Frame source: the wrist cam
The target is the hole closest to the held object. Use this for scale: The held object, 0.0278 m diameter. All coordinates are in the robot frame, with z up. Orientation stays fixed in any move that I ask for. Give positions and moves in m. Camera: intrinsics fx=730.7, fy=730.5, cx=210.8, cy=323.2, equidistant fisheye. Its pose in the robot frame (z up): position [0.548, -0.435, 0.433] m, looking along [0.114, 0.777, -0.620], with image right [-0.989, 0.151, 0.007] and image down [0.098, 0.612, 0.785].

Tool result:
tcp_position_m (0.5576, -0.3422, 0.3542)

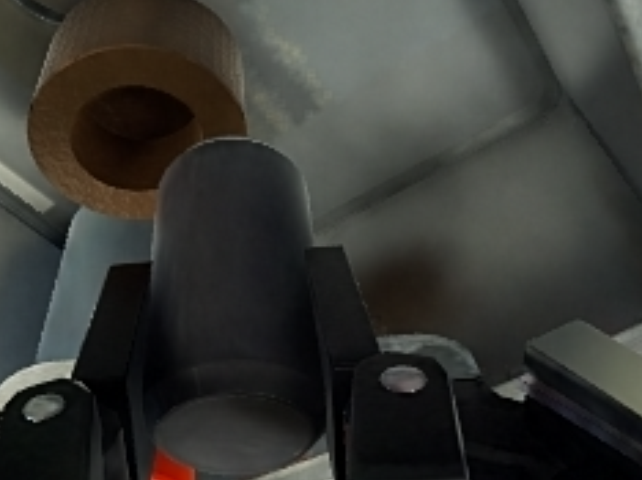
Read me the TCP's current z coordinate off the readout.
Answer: 0.3542 m
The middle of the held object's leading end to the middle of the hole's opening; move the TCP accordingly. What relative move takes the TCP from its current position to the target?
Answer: (0.0203, 0.0014, -0.0202)
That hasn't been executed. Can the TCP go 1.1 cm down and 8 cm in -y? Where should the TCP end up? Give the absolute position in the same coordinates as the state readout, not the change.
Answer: (0.5576, -0.4222, 0.3432)
